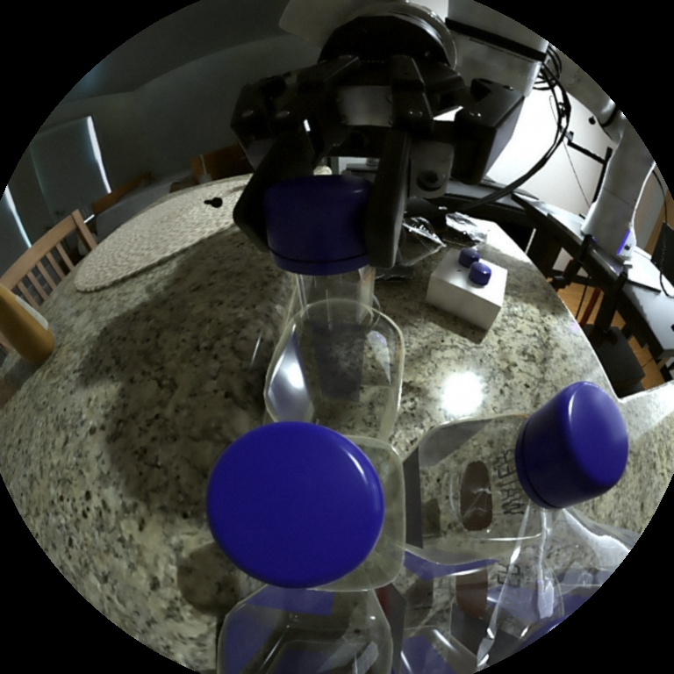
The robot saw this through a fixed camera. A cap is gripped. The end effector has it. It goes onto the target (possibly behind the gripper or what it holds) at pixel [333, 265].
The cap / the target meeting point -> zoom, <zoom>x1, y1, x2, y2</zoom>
<zoom>210, 160, 390, 340</zoom>
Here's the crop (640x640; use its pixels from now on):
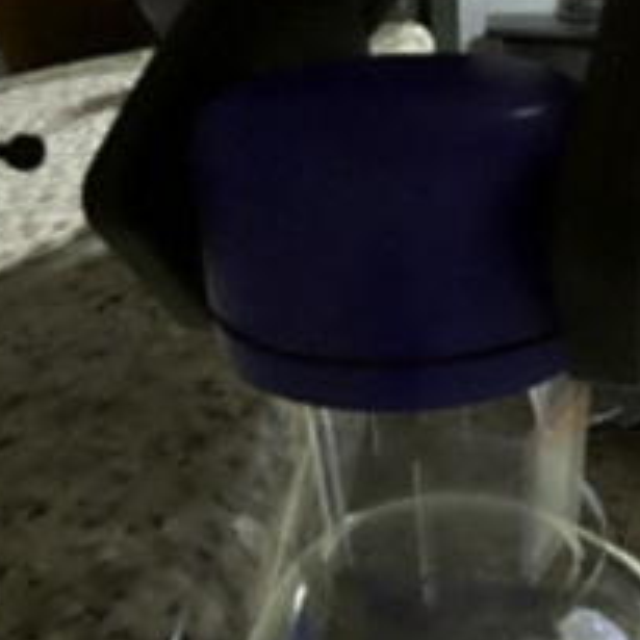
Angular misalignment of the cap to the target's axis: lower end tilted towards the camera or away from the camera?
towards
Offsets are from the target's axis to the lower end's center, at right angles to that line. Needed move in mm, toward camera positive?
-2 mm
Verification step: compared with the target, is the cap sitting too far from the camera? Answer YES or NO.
NO
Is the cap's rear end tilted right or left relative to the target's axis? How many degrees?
0.9° right
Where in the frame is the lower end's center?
[407, 316]
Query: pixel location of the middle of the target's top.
[441, 375]
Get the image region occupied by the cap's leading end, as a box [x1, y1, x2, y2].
[219, 249, 597, 413]
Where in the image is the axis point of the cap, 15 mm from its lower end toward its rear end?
[399, 139]
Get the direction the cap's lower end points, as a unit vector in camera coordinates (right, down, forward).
[0.02, 0.70, 0.71]
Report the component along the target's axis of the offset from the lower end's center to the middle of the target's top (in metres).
0.007
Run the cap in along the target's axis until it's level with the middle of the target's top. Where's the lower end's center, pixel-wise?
[412, 388]
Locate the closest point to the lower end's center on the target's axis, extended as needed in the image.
[438, 304]
